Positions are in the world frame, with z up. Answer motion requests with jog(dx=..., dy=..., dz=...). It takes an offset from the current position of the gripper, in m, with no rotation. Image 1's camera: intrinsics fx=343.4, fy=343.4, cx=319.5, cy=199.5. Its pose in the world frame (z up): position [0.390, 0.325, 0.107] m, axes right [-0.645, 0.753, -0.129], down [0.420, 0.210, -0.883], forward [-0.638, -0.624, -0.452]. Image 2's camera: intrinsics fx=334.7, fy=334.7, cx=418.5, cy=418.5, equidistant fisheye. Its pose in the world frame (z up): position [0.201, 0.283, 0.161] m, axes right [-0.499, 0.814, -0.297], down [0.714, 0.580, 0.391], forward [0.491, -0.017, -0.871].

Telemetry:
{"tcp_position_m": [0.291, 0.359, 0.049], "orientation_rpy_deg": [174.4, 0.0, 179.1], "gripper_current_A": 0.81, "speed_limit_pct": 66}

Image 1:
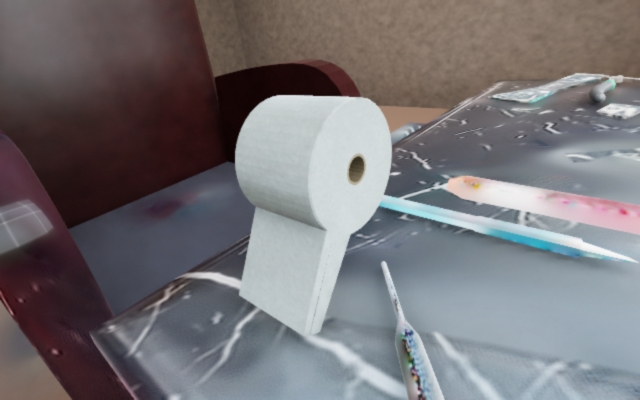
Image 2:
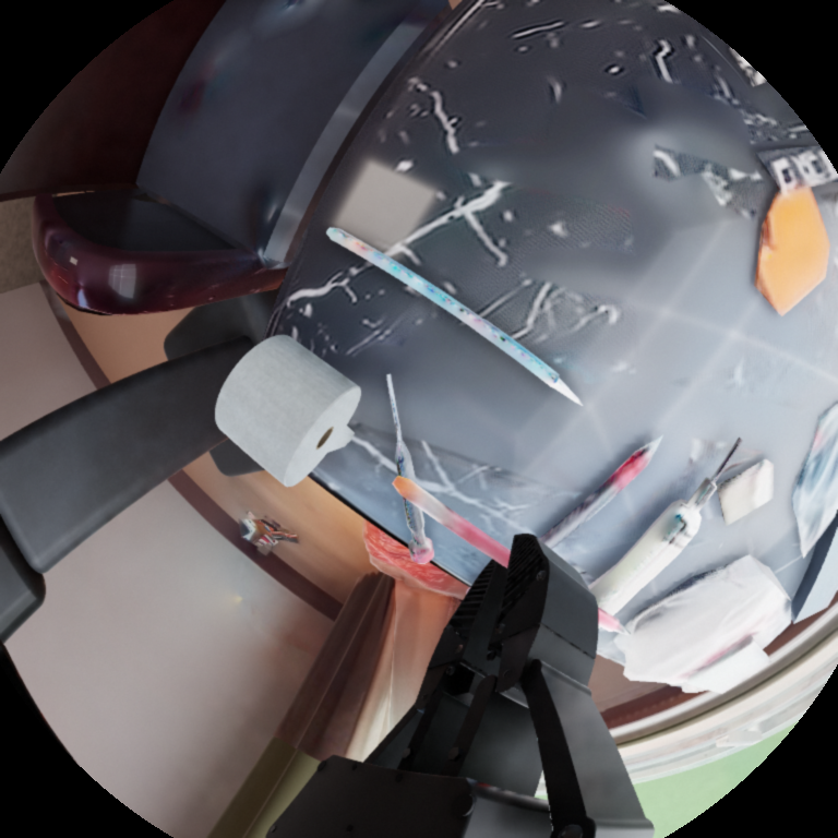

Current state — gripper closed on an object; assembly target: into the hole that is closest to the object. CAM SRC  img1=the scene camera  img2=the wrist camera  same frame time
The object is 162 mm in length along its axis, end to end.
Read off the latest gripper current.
0.81 A
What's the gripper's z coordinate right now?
0.049 m
